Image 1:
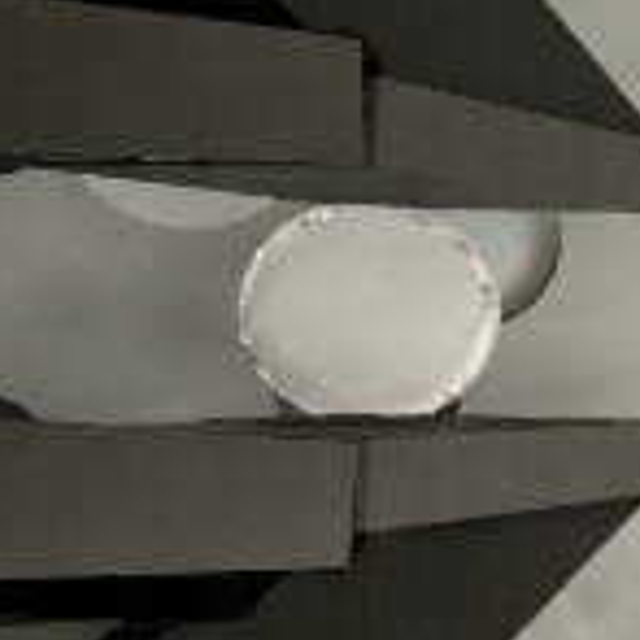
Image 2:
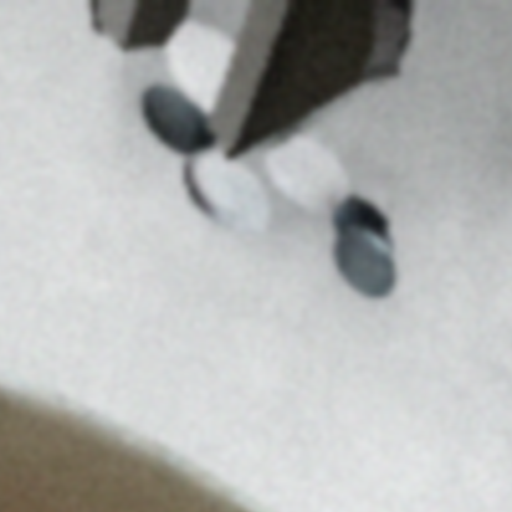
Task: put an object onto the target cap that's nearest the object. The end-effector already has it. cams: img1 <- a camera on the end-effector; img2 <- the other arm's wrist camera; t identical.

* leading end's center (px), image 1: (374, 311)
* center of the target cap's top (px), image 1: (452, 236)
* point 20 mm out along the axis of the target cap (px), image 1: (426, 239)
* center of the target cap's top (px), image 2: (227, 187)
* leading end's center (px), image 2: (214, 76)
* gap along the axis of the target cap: 23 mm
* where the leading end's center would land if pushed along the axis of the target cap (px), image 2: (210, 157)
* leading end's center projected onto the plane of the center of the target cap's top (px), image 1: (409, 300)
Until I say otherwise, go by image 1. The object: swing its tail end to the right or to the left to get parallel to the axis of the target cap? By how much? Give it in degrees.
left, 5.7°
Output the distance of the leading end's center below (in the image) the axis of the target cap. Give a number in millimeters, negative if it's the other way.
6
